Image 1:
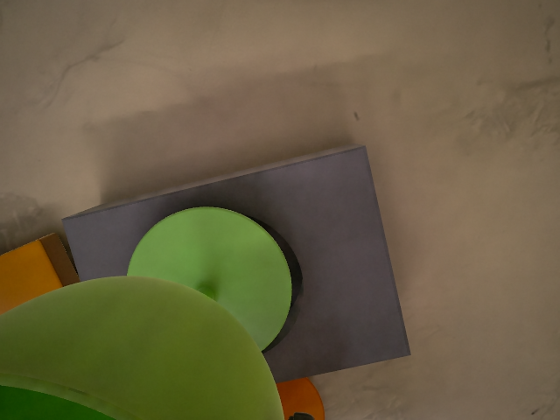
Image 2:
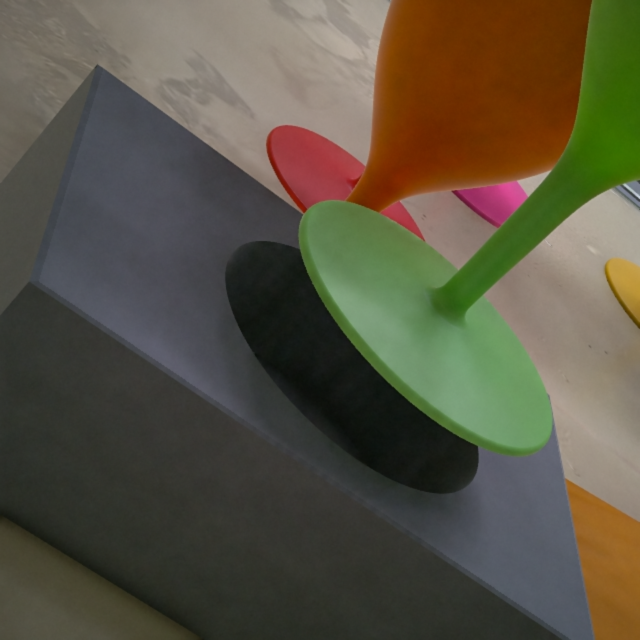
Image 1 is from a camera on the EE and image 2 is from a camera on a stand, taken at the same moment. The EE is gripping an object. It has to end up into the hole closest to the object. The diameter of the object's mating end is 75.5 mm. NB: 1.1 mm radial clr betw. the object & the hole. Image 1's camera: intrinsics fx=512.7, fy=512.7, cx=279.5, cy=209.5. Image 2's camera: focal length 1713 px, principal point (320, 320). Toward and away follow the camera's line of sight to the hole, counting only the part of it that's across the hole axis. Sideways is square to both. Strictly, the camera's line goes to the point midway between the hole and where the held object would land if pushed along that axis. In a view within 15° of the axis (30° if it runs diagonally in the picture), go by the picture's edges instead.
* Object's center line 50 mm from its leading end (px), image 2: (579, 175)
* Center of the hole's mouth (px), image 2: (355, 362)
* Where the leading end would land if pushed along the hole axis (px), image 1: (216, 275)
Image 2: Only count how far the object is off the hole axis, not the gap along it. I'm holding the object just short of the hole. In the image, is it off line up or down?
down
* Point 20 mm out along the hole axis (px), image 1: (219, 301)
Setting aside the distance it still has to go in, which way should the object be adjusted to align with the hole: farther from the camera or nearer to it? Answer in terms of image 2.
Farther
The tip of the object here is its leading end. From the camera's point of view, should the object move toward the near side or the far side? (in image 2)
Toward the far side.
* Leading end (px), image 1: (209, 288)
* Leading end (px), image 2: (425, 327)
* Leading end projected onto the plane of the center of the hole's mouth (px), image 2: (365, 386)
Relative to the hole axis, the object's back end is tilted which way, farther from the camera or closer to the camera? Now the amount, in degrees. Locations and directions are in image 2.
0°
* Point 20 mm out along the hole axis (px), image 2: (411, 306)
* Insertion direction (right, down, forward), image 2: [-0.64, 0.66, 0.41]
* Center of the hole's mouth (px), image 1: (225, 288)
